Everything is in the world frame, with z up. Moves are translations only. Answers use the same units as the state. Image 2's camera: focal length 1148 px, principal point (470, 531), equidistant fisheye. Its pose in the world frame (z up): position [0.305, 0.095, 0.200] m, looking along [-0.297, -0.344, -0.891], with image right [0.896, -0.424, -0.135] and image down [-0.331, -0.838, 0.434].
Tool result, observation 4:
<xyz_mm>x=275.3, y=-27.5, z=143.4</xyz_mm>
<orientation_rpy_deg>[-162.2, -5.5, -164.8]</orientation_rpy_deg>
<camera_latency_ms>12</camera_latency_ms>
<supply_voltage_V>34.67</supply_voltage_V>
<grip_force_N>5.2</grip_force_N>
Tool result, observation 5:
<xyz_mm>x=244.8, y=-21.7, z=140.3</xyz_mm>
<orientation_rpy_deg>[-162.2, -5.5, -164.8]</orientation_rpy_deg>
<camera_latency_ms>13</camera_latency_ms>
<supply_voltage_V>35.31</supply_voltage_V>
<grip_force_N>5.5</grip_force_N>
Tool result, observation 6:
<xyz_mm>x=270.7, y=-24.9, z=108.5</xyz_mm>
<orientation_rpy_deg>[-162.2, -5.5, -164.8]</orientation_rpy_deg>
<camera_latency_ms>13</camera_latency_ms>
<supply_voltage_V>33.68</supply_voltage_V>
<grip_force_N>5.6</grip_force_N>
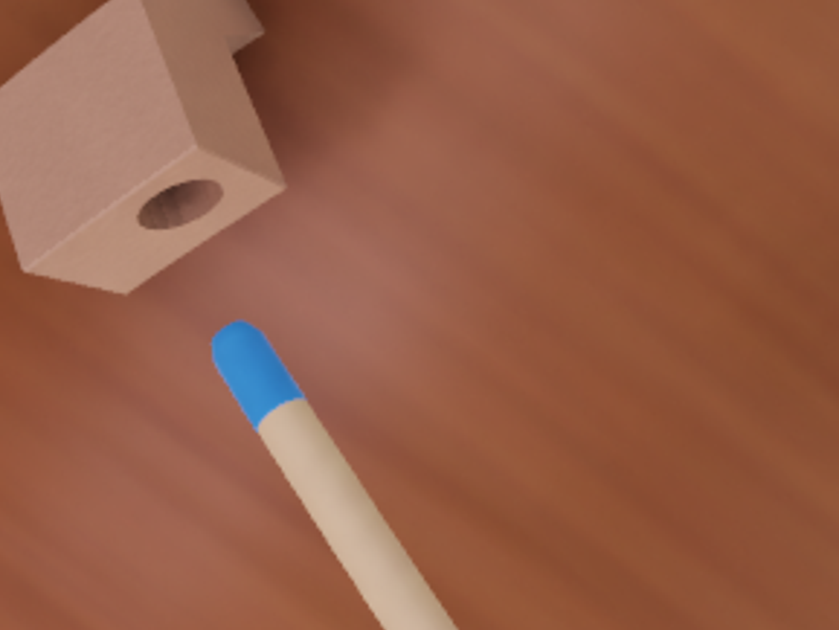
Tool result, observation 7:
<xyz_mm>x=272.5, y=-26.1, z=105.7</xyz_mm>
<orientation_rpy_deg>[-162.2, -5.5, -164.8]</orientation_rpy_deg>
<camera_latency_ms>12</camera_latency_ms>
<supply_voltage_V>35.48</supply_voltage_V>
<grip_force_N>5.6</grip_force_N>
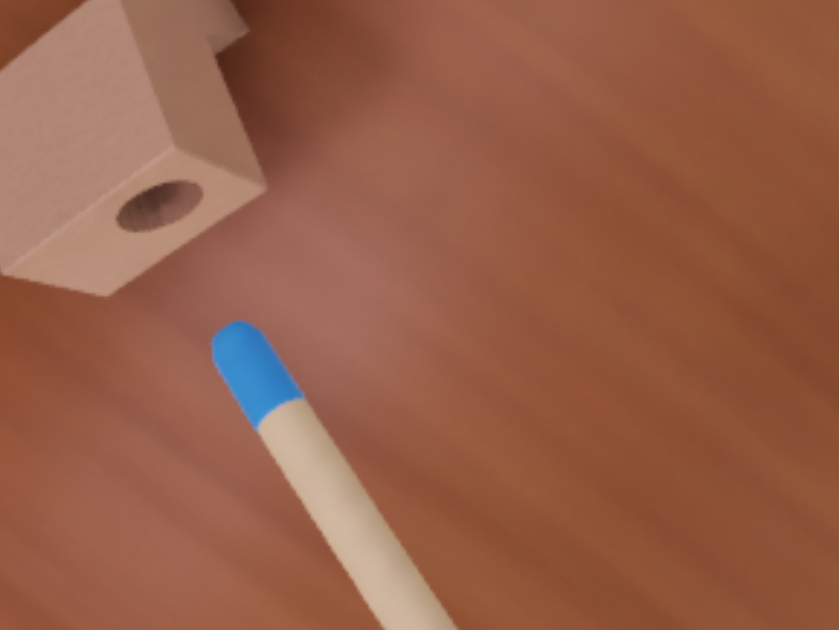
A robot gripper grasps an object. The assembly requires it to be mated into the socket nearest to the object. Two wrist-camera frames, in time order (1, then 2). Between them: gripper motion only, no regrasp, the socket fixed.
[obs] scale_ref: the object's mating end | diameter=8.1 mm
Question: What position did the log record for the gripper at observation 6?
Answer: x=270.7, y=-24.9, z=108.5
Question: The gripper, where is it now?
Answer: x=272.5, y=-26.1, z=105.7
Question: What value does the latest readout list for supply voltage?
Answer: 35.48 V
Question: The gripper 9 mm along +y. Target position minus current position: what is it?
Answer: x=0.0, y=9.0, z=0.0
